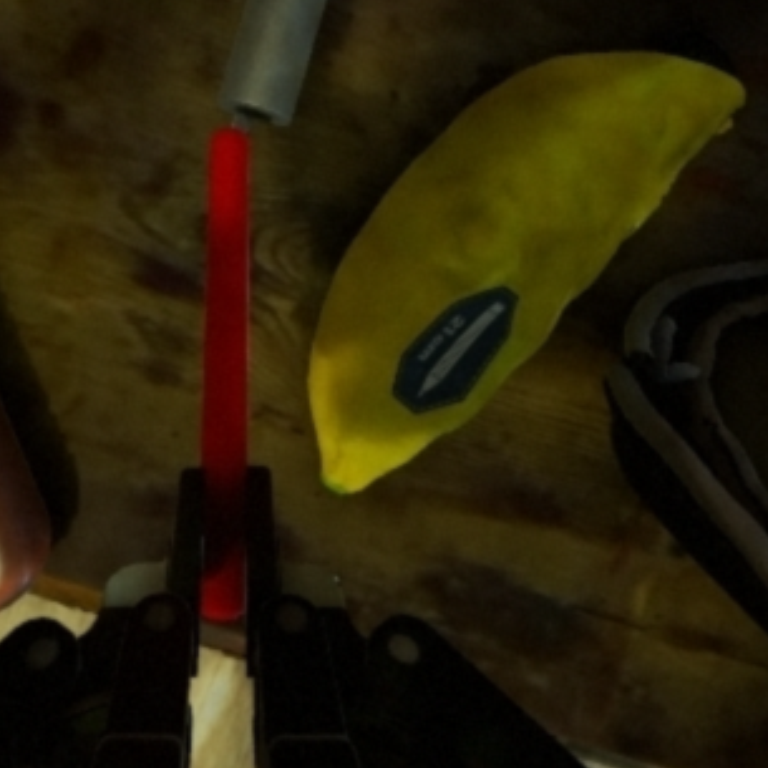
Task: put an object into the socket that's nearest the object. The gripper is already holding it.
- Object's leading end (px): [229, 133]
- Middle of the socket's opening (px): [253, 113]
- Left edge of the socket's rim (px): [233, 107]
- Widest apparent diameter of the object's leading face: 36 px
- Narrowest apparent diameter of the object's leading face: 16 px
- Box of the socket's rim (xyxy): [233, 106, 273, 120]
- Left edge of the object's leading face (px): [212, 132]
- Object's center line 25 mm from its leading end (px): [228, 209]
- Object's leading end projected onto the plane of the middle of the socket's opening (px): [239, 103]
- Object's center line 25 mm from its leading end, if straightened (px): [207, 210]

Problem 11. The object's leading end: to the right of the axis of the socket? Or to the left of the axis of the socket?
Left

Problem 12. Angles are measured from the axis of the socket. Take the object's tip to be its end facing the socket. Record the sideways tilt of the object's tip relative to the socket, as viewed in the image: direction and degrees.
Left, 14.2°

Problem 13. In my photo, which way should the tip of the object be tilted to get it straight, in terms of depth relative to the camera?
Toward the camera

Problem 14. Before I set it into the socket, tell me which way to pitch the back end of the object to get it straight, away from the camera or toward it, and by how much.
Away from the camera by 17.7°

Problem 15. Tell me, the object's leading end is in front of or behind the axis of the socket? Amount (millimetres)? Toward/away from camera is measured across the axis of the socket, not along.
Unclear from this view: somewhere between 16 mm in front and 0 mm. I'd look again from closer, or from another side.
